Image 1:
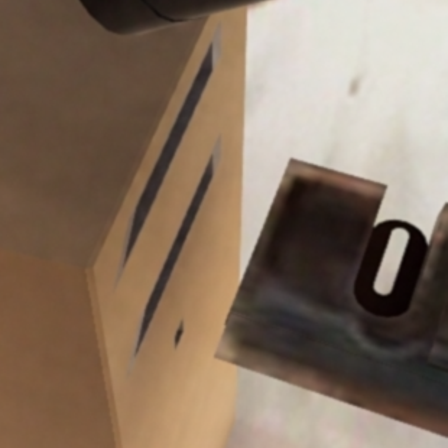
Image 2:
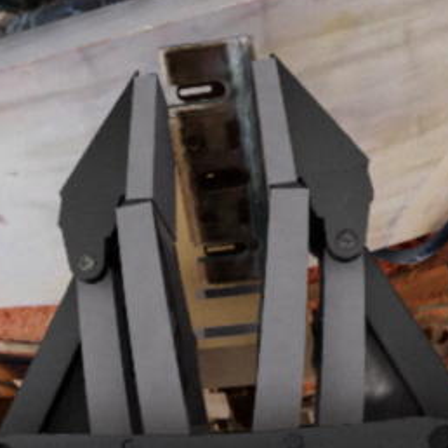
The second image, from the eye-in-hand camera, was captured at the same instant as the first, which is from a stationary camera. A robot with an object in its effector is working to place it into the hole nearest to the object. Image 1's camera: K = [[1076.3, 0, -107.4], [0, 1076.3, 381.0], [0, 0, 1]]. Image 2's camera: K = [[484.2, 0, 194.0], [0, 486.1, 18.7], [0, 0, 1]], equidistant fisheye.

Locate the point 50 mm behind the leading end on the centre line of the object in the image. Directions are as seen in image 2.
(222, 147)

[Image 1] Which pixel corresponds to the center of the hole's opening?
(174, 253)

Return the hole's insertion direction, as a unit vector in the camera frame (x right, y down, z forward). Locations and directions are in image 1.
[-0.87, -0.26, 0.42]

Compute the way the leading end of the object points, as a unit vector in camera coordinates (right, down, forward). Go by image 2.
[0.15, 0.98, 0.13]

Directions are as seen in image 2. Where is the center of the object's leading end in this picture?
(241, 280)

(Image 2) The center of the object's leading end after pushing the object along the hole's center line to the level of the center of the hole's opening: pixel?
(243, 296)

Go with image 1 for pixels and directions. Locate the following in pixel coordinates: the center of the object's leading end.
(252, 253)

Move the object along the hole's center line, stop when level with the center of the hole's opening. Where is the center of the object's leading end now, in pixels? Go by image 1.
(173, 237)

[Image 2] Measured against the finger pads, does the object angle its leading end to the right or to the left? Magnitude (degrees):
0.0 degrees

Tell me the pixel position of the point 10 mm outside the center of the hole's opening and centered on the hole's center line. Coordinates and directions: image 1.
(261, 272)

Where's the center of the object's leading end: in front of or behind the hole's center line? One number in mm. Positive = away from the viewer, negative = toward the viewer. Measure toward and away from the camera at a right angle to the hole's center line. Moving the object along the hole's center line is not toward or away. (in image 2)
-2.9

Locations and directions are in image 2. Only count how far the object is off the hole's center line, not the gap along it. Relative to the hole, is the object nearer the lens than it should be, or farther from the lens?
Nearer

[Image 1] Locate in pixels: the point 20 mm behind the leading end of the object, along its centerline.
(440, 313)

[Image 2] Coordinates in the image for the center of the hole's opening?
(243, 290)

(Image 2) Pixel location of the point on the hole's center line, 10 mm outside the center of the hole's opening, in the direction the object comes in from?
(240, 271)

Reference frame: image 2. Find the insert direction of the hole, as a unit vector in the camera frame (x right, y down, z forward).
[0.15, 0.94, 0.30]

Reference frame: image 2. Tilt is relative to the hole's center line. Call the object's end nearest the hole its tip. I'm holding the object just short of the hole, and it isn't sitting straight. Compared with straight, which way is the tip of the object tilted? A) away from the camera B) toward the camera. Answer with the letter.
B

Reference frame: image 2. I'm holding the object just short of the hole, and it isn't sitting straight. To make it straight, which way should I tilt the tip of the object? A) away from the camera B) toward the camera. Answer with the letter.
A

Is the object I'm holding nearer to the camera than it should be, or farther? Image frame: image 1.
It's nearer than it should be.

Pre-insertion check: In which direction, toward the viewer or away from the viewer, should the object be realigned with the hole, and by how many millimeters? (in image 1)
Away from the viewer, 2.3 mm
